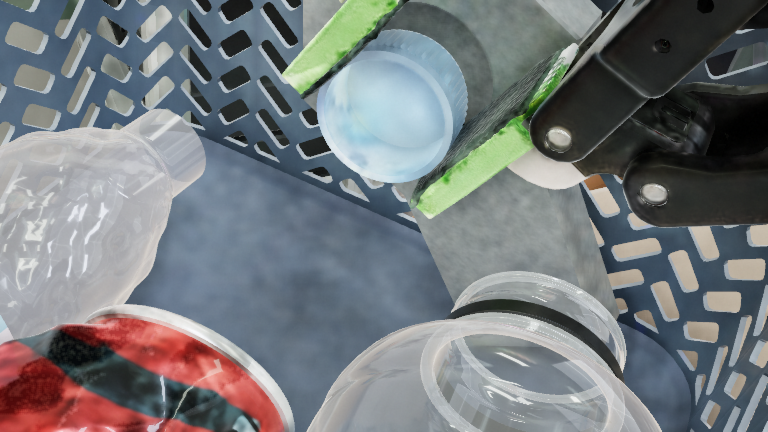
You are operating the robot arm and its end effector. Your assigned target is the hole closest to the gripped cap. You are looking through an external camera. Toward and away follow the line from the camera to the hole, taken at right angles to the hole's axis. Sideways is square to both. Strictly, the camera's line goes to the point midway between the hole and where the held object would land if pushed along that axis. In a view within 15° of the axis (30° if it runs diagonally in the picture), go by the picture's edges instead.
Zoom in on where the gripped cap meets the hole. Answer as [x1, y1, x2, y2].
[280, 0, 560, 280]
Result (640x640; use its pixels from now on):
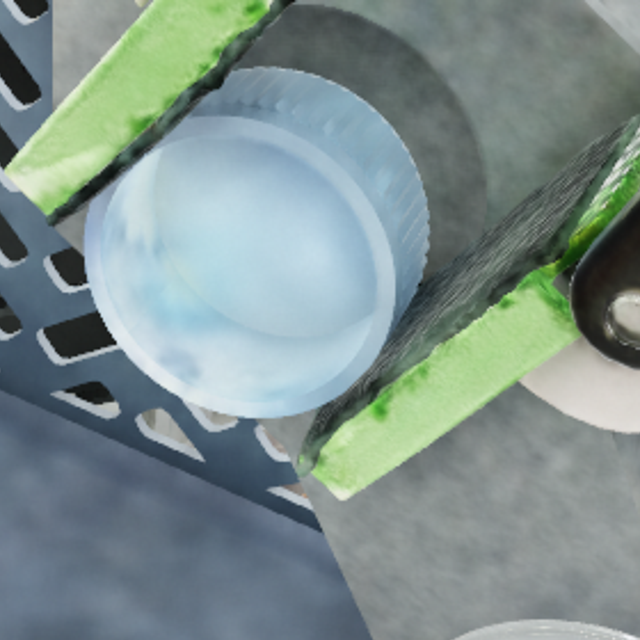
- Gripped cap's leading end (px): [286, 207]
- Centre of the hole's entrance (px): [329, 167]
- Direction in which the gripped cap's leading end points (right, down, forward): [0.31, -0.49, 0.82]
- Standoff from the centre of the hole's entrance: 9.7 mm
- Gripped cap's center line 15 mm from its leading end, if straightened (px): [212, 277]
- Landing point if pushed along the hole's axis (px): [330, 166]

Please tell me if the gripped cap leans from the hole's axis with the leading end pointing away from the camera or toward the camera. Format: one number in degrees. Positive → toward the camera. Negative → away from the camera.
-12

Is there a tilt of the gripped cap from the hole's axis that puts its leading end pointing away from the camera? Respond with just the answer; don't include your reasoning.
Yes
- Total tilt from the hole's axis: 13 degrees
